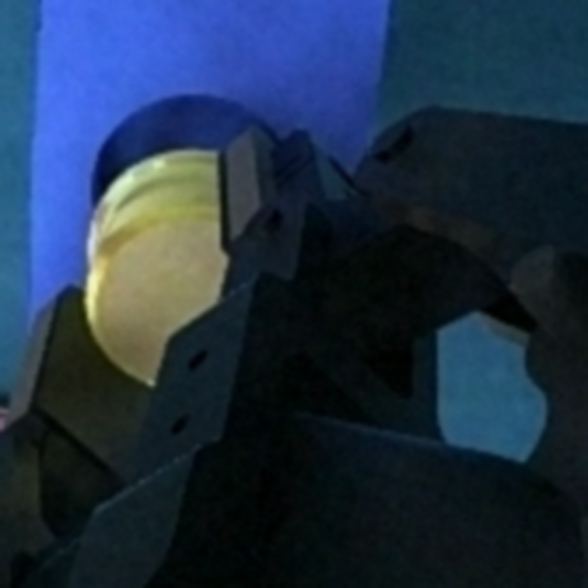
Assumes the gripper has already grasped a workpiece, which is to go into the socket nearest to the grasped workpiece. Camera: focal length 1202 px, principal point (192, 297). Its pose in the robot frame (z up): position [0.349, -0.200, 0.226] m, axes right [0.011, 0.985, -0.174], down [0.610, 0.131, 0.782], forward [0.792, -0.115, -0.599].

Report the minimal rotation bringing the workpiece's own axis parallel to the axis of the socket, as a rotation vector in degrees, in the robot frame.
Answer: [-1, 0, 0]
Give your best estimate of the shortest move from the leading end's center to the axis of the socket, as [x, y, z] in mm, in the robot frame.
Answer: [-3.3, -0.2, -1.6]
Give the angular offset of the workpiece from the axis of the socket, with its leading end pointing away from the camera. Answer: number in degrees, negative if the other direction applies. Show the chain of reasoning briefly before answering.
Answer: Leading end at (191, 244)
20 mm back along its center line: (190, 300)
If it were straight, that would be at (191, 300)
The difference has a component of 0.4 px farther from the camera
At about 6.07 px/mm, that's 0.4 / 6.07 = 0.1 mm
Its rear end leans asin(0.1 / 20) = 0° that way
=> 0
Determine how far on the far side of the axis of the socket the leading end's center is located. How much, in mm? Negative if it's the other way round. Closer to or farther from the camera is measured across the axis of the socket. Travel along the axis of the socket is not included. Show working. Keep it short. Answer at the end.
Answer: Leading end at (191, 244), socket at (192, 191)
Gap along the axis ≈ 13.8 mm
Pushed straight in, it lands at (191, 211)
Its miss has a component of 19.9 px farther from the camera
Scale that way ≈ 5.42 px/mm
Offset = 19.9 / 5.42 = 3.7 mm
=> 3.7
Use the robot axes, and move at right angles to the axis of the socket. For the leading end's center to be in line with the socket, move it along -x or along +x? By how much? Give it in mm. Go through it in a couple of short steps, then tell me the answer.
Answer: Move right ≈ 0.1 mm, along [0.01, 0.98, -0.17]
Move farther from the camera ≈ -3.7 mm, along [0.90, 0.07, 0.43]
x: 0.1 × 0.01 + -3.7 × 0.9 = -3.3 mm
=> -x, 3.3 mm
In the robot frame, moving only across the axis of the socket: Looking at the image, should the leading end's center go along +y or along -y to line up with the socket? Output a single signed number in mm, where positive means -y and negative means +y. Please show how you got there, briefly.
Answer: Move right ≈ 0.1 mm, along [0.01, 0.98, -0.17]
Move farther from the camera ≈ -3.7 mm, along [0.90, 0.07, 0.43]
y: 0.1 × 0.98 + -3.7 × 0.07 = -0.2 mm
=> 0.2
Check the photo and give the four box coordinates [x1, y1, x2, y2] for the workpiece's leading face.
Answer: [90, 148, 293, 333]
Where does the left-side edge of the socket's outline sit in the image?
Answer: (90, 191)
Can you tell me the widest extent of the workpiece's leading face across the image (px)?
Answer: 204 px
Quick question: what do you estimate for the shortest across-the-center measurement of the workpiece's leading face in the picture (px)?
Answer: 184 px
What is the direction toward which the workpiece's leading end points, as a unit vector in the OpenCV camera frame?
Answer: [0.01, -0.45, 0.89]
